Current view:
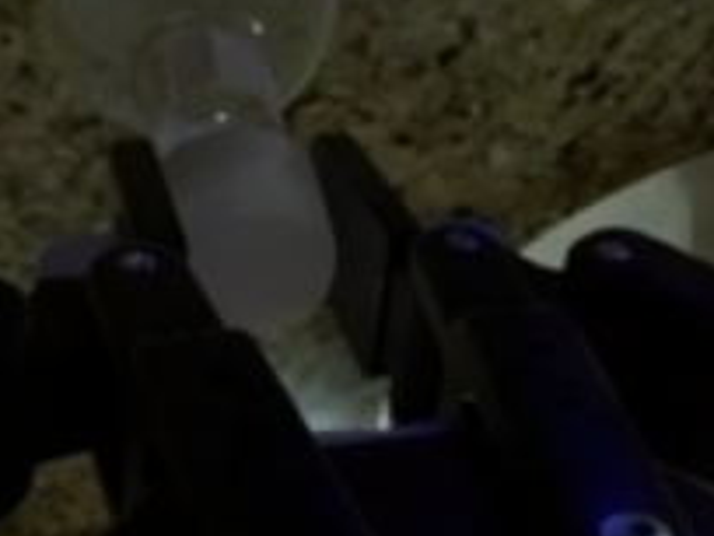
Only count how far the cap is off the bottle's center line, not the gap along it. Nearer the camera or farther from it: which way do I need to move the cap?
Nearer the camera.

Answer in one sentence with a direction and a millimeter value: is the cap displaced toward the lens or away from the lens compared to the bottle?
It is displaced 2.0 mm away from the lens.

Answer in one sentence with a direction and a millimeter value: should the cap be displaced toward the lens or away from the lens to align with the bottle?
It should be displaced 2.0 mm toward the lens.
